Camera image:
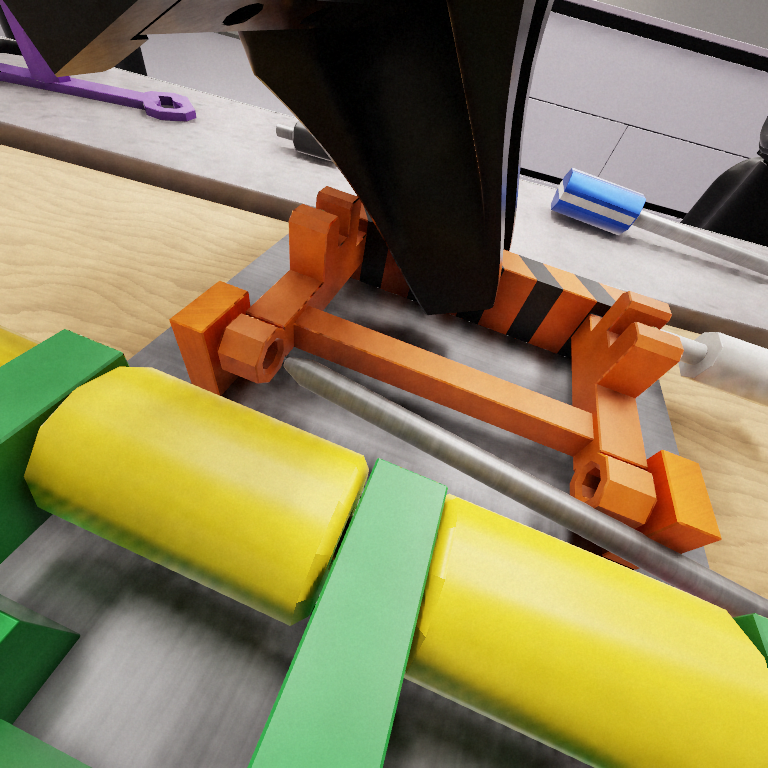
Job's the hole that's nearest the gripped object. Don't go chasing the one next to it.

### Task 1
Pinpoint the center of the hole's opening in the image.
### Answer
[273, 356]

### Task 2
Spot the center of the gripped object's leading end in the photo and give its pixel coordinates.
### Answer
[286, 361]

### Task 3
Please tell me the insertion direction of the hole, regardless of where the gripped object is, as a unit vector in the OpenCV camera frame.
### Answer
[-0.93, -0.36, 0.09]

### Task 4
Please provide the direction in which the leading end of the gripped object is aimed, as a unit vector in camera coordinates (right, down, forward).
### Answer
[-0.88, -0.46, 0.09]

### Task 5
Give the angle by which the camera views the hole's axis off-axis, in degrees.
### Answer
67°

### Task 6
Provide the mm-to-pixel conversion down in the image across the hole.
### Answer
4.5

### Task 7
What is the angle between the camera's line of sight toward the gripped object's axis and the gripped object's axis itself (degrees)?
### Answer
69°

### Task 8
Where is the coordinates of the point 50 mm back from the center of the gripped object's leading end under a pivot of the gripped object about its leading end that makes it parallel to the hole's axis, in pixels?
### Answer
[513, 452]

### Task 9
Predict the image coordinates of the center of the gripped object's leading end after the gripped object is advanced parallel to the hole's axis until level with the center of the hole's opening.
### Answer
[265, 353]

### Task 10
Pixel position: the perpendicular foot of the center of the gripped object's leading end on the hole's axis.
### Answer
[293, 364]

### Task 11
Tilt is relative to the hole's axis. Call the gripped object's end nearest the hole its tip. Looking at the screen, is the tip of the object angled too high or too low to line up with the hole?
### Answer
Too high

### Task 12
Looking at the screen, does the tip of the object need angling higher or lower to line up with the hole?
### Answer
Lower

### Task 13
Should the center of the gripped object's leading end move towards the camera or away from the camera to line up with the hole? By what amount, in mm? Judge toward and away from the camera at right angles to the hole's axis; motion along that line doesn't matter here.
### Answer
Away, 4 mm

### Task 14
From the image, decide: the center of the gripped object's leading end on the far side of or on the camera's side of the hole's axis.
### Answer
Camera's side
